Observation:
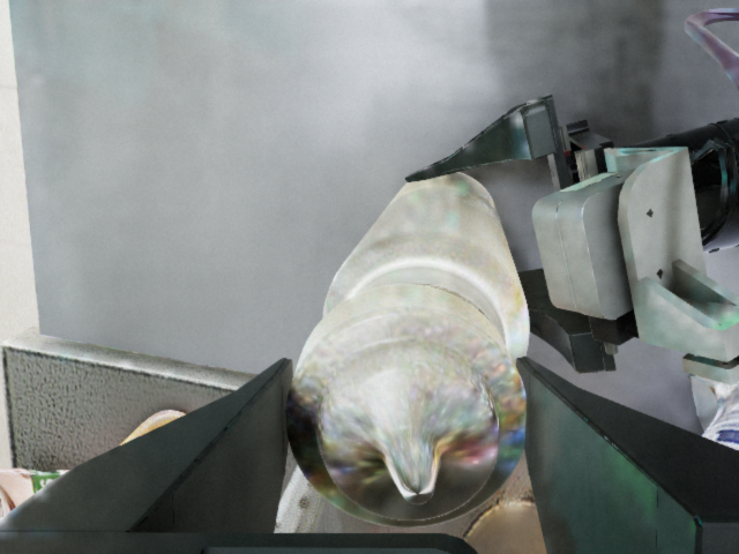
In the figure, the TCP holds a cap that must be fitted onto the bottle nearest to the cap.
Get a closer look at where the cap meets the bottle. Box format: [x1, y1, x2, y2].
[180, 130, 590, 540]
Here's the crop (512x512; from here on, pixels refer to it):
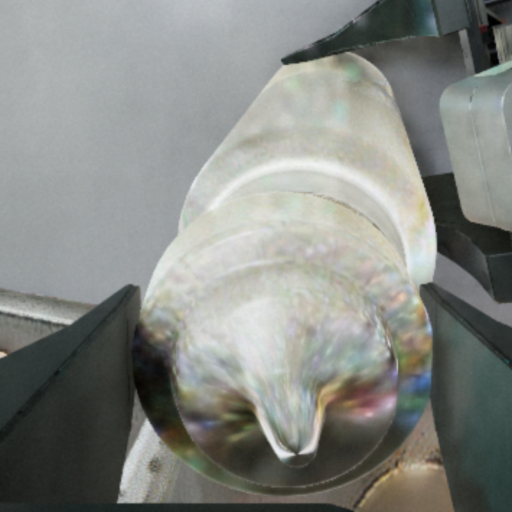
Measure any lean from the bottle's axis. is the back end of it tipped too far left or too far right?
right
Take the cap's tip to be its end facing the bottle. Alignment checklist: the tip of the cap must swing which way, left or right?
right
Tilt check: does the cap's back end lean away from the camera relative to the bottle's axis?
No
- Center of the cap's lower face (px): (279, 320)
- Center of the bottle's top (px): (295, 293)
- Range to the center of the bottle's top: 16.6 cm
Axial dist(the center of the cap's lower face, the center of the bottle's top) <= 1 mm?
No
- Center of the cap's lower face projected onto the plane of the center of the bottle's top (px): (285, 292)
